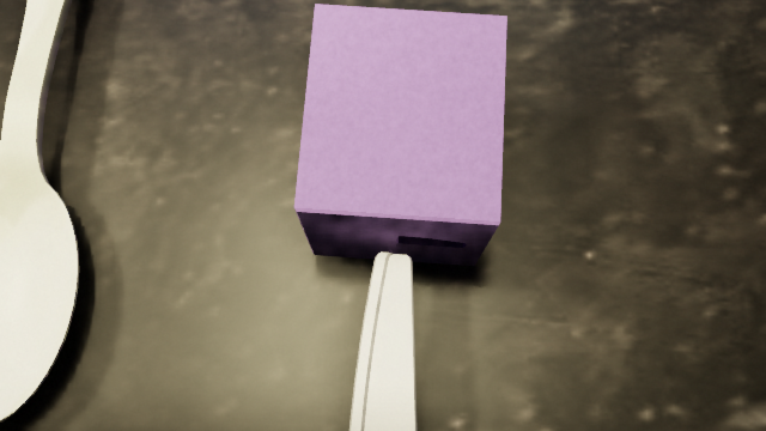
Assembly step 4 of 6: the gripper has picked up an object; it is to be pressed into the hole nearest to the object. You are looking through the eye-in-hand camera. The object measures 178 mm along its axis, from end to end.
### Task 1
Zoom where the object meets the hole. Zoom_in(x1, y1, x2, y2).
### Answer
zoom_in(220, 121, 530, 431)
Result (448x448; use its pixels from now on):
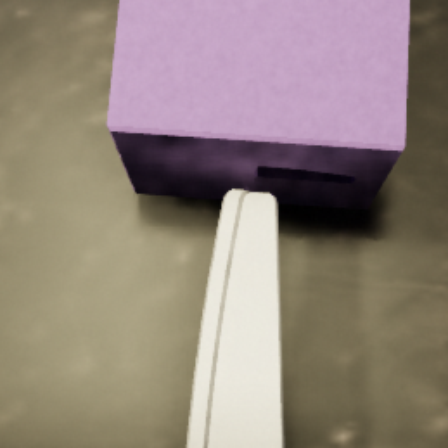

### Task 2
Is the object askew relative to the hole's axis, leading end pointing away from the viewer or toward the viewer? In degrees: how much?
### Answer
0.5° away

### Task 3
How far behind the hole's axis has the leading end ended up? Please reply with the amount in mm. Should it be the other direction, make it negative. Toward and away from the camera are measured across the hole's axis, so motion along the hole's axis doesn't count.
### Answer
1.3
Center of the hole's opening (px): [305, 175]
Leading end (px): [250, 192]
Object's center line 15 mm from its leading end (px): [242, 306]
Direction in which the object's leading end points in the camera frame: [0.07, -0.96, 0.26]
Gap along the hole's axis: 2.6 mm
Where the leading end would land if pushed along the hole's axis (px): [252, 174]
